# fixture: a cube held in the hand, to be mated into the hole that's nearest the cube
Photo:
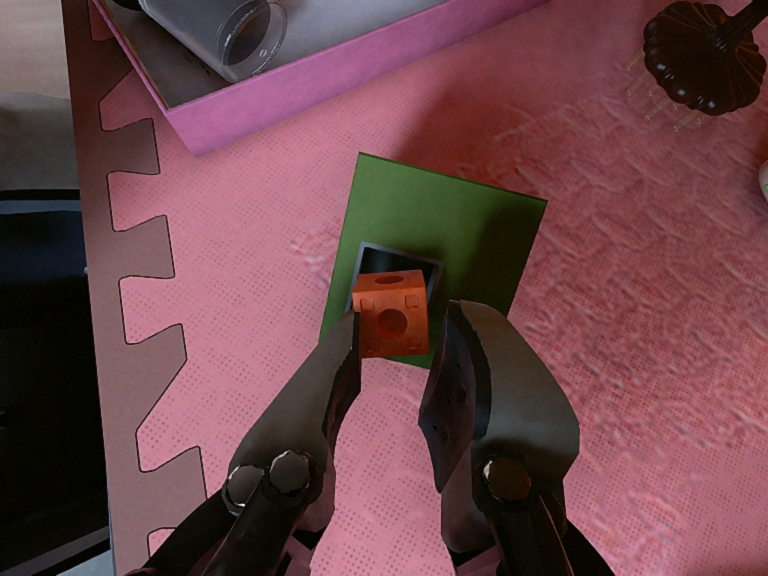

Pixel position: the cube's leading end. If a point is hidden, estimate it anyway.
(392, 301)
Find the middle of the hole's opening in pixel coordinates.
(392, 291)
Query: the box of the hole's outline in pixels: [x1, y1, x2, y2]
[347, 246, 439, 334]
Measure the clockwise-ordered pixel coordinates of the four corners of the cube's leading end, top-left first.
(358, 274), (421, 269), (425, 328), (365, 332)
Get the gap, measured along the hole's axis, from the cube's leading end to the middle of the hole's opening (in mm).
0.7 mm
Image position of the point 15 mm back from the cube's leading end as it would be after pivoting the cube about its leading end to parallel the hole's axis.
(391, 317)
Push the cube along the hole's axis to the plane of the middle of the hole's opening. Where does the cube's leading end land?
(392, 300)
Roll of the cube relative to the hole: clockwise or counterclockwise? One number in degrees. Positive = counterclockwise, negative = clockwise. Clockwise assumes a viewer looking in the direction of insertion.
19.1
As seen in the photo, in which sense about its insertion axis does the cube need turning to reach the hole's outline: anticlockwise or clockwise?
clockwise
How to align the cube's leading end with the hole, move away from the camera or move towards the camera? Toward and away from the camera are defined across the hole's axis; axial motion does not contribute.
Towards
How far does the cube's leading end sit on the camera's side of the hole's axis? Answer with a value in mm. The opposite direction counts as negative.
-3.1
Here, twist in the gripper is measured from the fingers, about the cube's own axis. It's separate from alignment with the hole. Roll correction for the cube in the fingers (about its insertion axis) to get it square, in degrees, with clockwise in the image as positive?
7.9°
